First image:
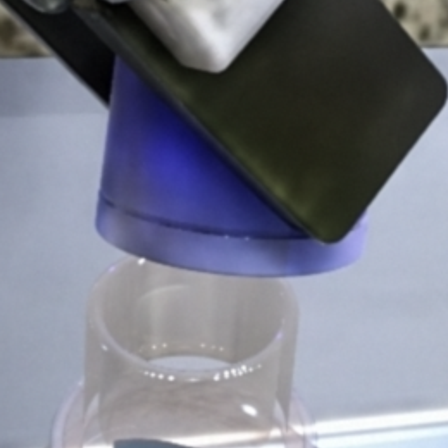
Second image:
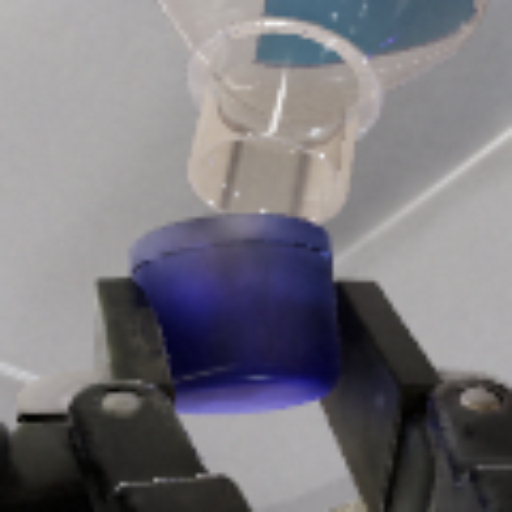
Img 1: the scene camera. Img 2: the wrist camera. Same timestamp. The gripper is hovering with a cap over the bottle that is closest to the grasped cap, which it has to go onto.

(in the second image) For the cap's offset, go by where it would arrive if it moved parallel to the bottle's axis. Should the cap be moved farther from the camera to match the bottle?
No

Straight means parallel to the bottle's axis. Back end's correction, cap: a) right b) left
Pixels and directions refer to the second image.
b

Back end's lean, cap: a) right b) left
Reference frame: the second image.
a

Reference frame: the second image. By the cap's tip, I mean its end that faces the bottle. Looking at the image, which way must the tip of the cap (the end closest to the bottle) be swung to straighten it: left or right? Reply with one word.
right

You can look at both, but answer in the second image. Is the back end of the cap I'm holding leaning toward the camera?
No.

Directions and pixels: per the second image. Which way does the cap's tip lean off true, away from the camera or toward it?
Toward

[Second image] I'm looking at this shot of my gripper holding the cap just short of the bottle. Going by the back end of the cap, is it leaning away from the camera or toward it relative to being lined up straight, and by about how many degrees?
Away from the camera, 14°

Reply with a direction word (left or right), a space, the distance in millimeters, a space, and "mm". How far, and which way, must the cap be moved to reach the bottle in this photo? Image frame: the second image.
right 4 mm
